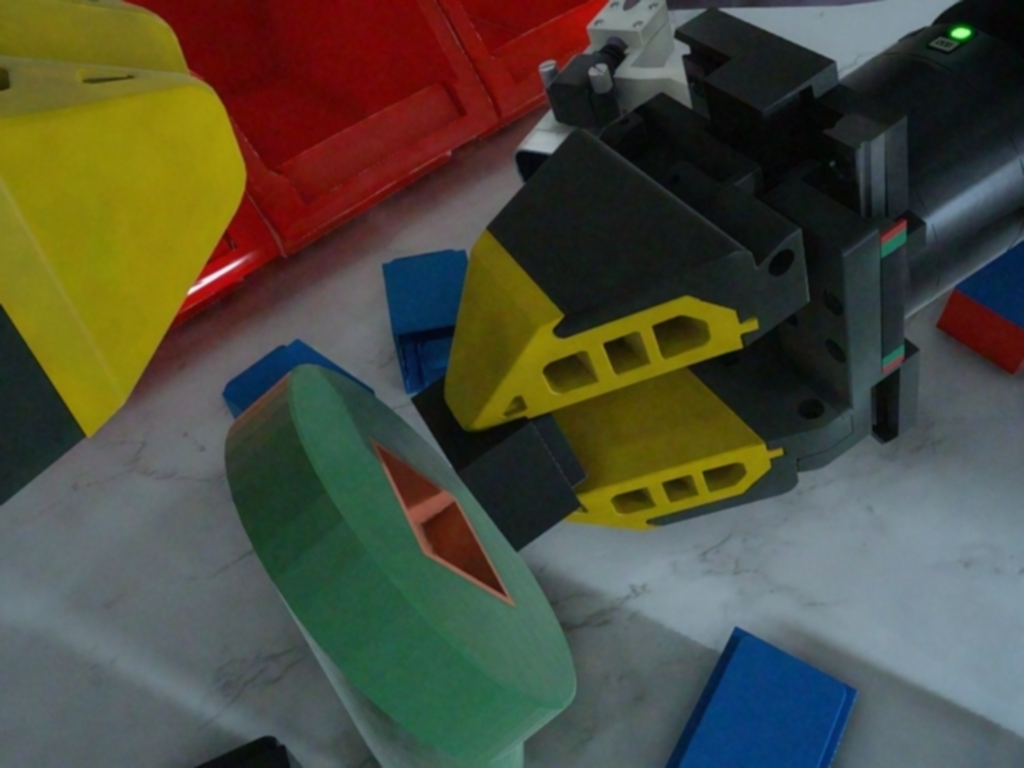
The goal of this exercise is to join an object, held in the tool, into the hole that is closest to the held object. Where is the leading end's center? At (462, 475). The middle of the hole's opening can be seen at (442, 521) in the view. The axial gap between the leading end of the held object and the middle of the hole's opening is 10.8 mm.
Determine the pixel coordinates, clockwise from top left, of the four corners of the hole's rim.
(376, 444), (454, 500), (508, 598), (426, 549)

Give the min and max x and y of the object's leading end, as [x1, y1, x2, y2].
[409, 397, 516, 553]

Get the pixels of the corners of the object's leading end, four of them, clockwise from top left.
(409, 397), (467, 475), (516, 553), (456, 474)

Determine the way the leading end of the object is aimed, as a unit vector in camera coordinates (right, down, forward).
[-0.82, 0.57, -0.07]

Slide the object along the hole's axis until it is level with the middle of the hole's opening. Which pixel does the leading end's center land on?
(428, 504)

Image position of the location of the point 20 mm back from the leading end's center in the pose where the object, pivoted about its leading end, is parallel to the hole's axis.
(527, 420)

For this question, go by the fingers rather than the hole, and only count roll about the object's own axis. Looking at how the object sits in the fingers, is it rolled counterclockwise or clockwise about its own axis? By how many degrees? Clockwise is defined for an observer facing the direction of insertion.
Clockwise, 8°

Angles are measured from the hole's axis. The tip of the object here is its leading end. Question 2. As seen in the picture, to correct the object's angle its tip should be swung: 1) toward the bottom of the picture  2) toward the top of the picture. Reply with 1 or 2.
1

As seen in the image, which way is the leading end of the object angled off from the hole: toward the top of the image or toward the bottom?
top

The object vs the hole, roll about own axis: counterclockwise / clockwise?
Clockwise

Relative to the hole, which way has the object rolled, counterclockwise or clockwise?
Clockwise

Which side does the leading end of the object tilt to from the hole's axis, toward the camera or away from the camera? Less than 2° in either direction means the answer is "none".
Toward

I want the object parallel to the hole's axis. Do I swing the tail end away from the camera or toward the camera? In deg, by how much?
Toward, 9°
